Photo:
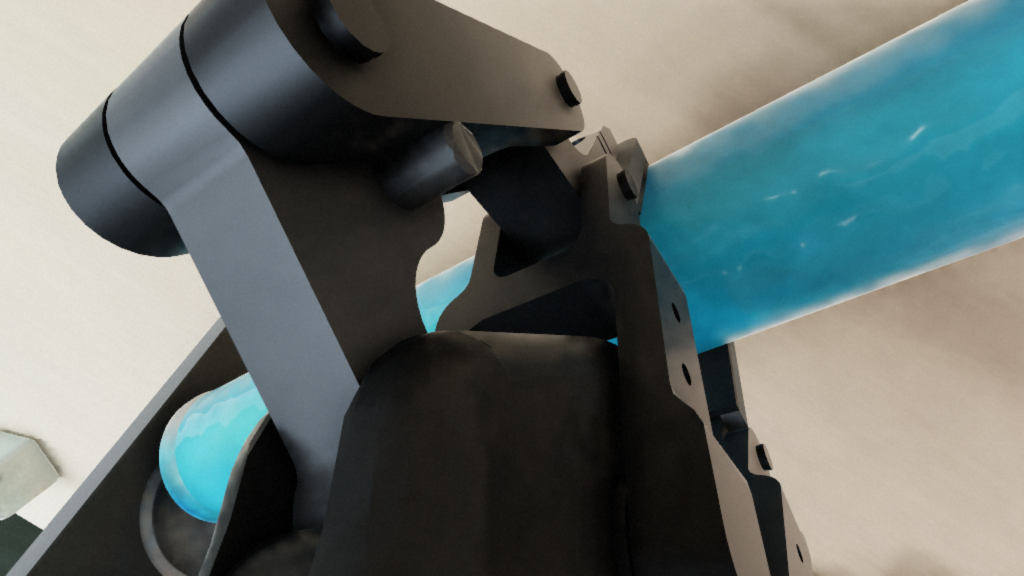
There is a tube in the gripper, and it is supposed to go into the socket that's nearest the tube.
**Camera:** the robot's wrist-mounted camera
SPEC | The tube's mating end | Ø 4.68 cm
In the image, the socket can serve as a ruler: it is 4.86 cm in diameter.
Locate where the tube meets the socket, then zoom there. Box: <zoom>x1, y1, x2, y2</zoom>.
<zoom>0, 186, 390, 576</zoom>
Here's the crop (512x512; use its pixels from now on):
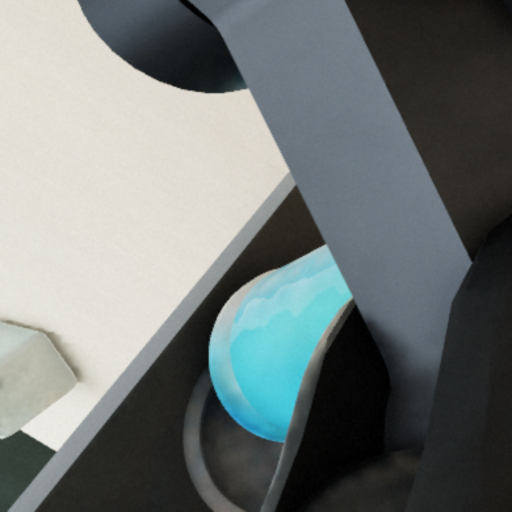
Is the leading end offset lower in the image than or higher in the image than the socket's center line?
Higher
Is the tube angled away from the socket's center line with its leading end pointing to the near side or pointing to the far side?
Near side
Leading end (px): (293,354)
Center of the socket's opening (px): (298,417)
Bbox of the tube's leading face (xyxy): [205, 272, 365, 443]
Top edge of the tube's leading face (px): (269,274)
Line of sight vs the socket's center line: 28 deg
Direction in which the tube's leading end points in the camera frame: [-0.83, 0.40, 0.39]
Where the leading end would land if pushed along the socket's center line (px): (285,357)
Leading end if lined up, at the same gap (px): (307,414)
